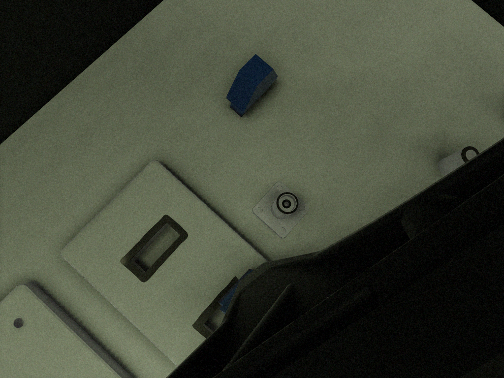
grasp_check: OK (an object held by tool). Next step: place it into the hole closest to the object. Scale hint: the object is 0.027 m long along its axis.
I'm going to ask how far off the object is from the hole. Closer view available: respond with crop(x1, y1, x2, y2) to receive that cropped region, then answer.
crop(140, 220, 280, 360)
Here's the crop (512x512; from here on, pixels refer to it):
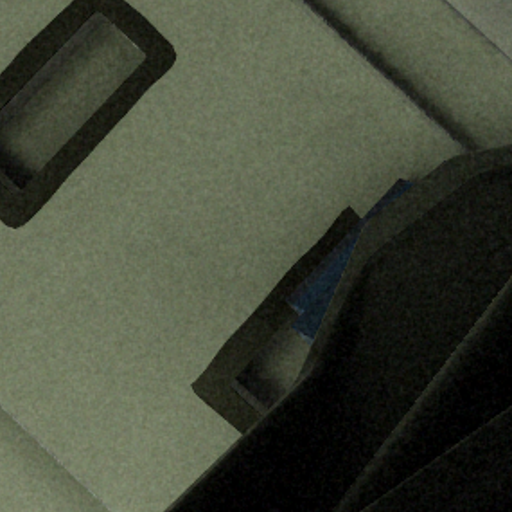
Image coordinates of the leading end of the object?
[369, 266]
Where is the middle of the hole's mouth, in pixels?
[326, 348]
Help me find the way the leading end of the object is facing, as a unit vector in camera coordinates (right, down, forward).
[-0.39, 0.05, 0.92]
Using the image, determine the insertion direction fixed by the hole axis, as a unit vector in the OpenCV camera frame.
[-0.09, 0.20, 0.98]
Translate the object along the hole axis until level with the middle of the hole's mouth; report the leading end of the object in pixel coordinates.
[366, 265]
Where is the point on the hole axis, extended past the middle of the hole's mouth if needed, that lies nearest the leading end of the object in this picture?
[328, 352]
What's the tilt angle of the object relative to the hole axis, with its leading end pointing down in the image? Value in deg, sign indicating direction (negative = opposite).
-8
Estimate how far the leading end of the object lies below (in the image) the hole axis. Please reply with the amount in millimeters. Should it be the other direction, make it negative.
-8
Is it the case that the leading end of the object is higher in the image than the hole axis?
Yes
